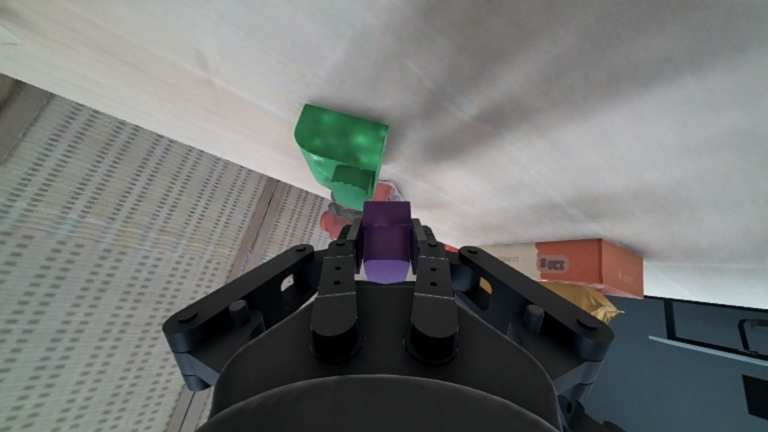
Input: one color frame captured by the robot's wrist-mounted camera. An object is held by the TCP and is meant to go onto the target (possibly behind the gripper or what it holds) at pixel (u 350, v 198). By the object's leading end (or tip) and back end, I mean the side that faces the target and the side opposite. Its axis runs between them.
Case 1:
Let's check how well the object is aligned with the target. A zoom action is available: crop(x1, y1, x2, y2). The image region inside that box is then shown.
crop(310, 110, 520, 320)
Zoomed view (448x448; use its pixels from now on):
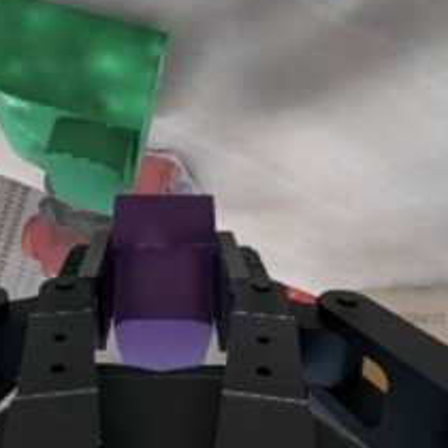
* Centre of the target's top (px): [86, 188]
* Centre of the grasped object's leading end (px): [163, 243]
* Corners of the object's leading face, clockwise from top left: [114, 193], [214, 194], [200, 280], [126, 280]
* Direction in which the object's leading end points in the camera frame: [0.01, -0.86, 0.51]
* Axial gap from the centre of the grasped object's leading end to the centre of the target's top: 0.0141 m
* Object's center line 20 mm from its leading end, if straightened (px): [150, 298]
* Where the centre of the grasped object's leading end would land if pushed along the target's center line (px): [172, 207]
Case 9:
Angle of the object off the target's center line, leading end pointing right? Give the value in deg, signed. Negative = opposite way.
-10
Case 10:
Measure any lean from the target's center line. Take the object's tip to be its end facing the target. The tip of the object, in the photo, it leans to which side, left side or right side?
left
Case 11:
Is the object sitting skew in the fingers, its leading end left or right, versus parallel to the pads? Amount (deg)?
0°
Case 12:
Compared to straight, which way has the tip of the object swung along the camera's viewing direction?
Away from the camera
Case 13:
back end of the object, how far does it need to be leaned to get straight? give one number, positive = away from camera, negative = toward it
+17°
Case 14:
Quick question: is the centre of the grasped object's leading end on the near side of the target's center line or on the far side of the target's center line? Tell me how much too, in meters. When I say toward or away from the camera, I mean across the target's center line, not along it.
Hard to tell from this view: somewhere between 0.0110 m to the near side and 0.0000 m. I'd look again from closer, or from another side.
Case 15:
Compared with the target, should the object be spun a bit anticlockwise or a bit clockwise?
clockwise
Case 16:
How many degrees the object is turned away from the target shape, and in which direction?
7° counterclockwise
